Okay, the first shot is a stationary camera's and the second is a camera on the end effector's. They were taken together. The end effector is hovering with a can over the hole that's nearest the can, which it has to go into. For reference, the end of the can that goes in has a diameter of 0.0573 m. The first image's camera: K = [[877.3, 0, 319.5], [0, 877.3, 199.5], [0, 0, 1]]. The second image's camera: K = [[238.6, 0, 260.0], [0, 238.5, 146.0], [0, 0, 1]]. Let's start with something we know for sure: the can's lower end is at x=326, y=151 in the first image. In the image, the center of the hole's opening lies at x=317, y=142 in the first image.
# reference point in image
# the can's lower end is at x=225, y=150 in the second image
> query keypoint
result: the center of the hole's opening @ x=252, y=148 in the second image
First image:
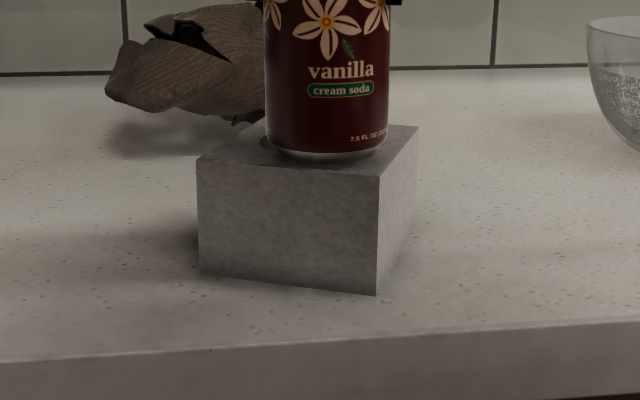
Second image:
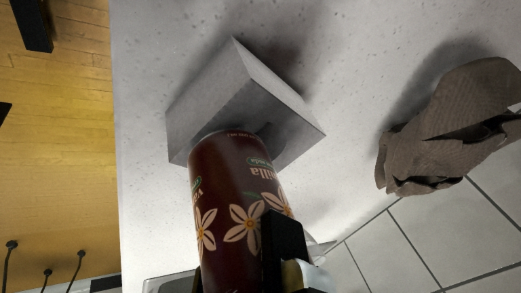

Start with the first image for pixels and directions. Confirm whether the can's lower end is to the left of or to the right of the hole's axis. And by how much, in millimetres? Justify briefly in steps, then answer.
Leading end at x=326, y=151, hole at x=317, y=142
Gap along the axis ≈ 1.4 mm
Pushed straight in, it lands at x=326, y=153
Its miss has a component of 9.4 px right
Scale that way ≈ 2.06 px/mm
Offset = 9.4 / 2.06 = 4.6 mm
Answer: 4.6 mm right
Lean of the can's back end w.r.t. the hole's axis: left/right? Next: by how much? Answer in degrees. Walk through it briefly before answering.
Leading end at x=326, y=151
50 mm back along its center line: x=327, y=45
If it were straight, that would be at x=328, y=44
The difference has a component of 0.8 px left
At about 2.2 px/mm, that's 0.8 / 2.2 = 0.4 mm
Its back end leans asin(0.4 / 50) = 0° that way
Answer: 0°
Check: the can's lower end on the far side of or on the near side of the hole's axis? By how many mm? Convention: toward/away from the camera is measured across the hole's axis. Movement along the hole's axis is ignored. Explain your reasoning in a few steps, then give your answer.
The first image: leading end at x=326, y=151, hole at x=317, y=142
The second image: leading end at x=225, y=150, hole at x=252, y=148
Let g be the gap along the axis, d the offset away from the first image's camera, and s the offset to the right in the first image
s ≈ 4.6 mm
In the first image it looks -4.2 mm out along the axis: 0.97 g + 0.25 d = -4.2
In the second image it looks -19.5 mm across the axis (right is positive): 0.73 d - 0.68 s = -19.5
Solving: g = 1.5 mm, d = -22.4 mm
Answer: 22.4 mm to the near side
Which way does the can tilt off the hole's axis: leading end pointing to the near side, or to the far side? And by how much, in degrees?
1° to the far side
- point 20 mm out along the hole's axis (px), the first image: x=317, y=102
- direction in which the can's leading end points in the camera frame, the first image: [0.00, 0.95, 0.32]
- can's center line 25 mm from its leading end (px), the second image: x=232, y=177
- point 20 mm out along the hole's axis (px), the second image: x=260, y=168
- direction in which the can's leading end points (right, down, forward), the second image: [-0.29, -0.73, 0.62]
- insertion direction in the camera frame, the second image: [-0.29, -0.73, 0.61]
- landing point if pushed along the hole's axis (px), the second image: x=225, y=148
